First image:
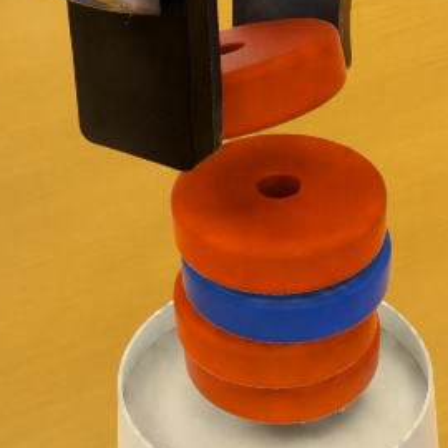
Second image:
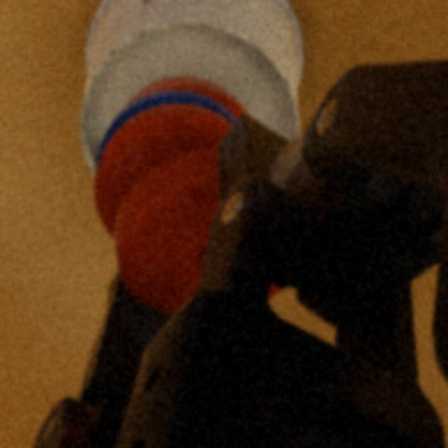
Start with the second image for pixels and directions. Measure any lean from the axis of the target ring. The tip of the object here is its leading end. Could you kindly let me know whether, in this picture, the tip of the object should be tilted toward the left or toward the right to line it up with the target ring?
The tip should be tilted toward the right.
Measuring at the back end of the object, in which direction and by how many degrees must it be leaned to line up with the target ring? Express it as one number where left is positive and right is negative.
+12°
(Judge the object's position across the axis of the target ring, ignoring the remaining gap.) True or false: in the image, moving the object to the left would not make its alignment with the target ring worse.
True
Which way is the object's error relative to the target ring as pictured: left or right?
Right
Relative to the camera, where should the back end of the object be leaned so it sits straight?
Toward the camera
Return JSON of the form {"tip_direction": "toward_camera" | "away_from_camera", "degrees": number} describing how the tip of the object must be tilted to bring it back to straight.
{"tip_direction": "away_from_camera", "degrees": 14}
